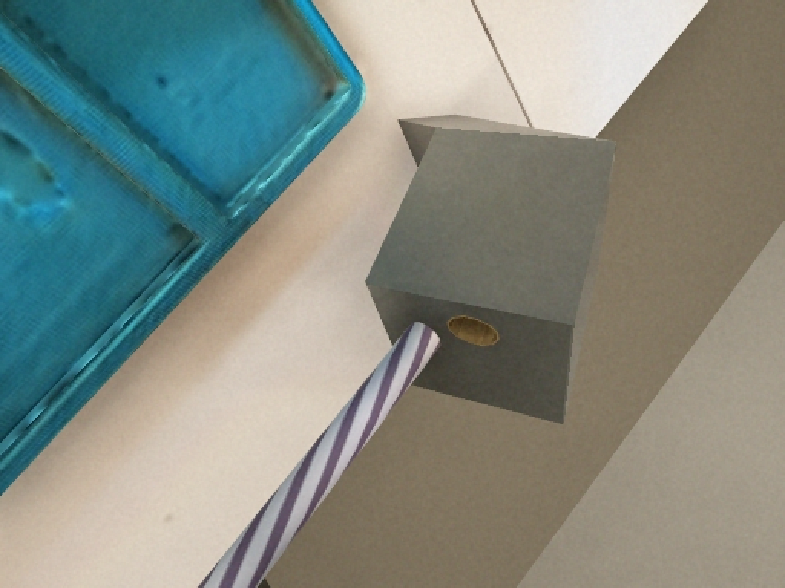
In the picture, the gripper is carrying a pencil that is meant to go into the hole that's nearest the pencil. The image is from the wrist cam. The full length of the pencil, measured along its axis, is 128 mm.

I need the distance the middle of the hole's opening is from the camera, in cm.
11.3 cm

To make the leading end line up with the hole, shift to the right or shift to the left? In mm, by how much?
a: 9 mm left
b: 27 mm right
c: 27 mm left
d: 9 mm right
d

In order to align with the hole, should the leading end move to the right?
yes

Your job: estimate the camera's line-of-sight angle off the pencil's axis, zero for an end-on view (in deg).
64

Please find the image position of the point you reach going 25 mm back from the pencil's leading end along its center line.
[349, 431]

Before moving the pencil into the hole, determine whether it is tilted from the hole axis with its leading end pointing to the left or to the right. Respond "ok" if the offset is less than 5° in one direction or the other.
right

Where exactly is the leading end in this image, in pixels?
[426, 333]

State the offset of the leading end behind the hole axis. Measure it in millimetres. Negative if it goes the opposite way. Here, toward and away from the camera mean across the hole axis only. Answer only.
3

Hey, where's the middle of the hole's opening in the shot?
[472, 331]

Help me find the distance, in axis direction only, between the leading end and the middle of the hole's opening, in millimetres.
3

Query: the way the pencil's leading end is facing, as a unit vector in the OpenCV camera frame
[0.58, -0.68, 0.45]

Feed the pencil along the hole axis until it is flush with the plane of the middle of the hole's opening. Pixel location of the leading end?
[430, 322]

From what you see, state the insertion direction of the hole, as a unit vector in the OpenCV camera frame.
[0.35, -0.81, 0.47]

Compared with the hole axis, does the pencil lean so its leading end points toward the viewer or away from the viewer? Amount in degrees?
2° away
